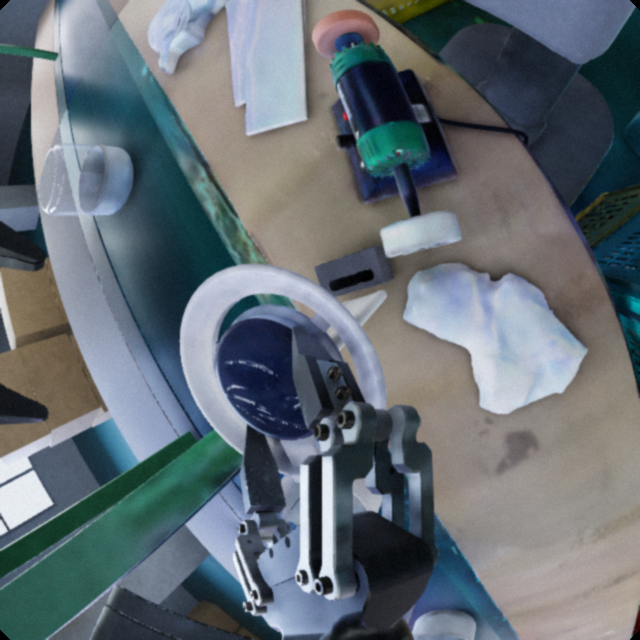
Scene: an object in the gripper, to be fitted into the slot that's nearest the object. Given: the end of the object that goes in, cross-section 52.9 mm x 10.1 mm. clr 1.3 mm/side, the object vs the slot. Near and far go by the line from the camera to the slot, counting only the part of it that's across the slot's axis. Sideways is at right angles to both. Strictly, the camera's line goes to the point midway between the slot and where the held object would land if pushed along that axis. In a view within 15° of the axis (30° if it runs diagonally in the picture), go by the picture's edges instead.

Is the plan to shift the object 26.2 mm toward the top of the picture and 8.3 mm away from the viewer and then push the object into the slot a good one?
Not yet. Swing the object's back end 4° toward the top of the picture, pivoting on its leading end. Then make that move, and slide it straight in.

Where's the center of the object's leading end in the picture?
[364, 300]

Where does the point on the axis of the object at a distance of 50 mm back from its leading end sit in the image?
[350, 312]

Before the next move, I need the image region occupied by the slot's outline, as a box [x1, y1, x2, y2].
[328, 268, 375, 292]

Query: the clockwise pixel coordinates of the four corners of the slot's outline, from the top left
[328, 281], [371, 268], [375, 279], [331, 292]

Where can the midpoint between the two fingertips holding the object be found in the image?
[271, 375]

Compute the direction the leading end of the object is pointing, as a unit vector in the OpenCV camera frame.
[0.39, -0.29, 0.87]

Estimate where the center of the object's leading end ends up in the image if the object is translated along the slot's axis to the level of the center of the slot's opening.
[366, 298]

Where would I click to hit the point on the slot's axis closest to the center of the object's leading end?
[348, 281]
